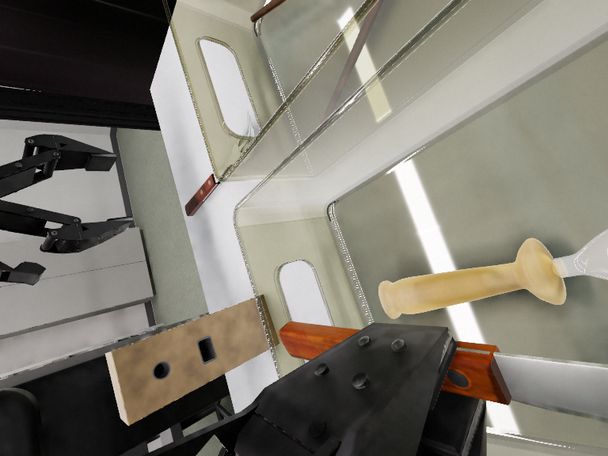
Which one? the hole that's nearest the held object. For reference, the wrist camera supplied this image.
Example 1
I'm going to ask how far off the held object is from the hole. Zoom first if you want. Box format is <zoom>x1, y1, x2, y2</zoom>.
<zoom>170, 276, 350, 456</zoom>
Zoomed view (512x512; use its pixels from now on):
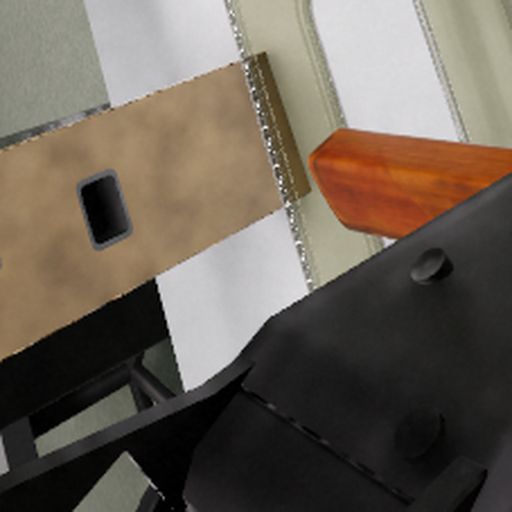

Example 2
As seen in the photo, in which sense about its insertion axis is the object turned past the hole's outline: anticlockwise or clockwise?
anticlockwise

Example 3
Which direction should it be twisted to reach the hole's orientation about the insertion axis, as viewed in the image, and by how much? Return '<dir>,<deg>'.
clockwise,16

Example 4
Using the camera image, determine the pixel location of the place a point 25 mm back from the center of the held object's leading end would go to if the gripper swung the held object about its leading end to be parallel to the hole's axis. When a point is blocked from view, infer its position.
[429, 166]

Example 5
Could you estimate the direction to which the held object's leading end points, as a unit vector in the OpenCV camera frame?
[-0.59, 0.21, 0.78]

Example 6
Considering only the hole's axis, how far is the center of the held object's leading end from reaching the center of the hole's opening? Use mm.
124.7 mm

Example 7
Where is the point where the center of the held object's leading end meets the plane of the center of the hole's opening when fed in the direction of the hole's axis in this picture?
[98, 206]

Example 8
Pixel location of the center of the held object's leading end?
[340, 177]

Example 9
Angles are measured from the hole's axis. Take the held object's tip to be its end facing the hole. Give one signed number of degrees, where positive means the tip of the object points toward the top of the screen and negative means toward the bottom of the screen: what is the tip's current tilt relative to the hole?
9

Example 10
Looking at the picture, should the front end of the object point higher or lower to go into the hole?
lower

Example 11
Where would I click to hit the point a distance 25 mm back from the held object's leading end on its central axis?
[428, 192]

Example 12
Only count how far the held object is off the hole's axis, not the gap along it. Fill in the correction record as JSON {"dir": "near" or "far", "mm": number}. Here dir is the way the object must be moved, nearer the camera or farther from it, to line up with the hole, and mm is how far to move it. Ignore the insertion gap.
{"dir": "far", "mm": 2.0}

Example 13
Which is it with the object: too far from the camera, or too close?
Too close to the camera, 2.0 mm.

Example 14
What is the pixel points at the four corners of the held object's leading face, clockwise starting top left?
[300, 158], [338, 123], [378, 195], [342, 232]

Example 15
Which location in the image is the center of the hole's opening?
[104, 208]

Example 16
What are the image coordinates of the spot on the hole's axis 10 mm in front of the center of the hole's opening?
[117, 207]
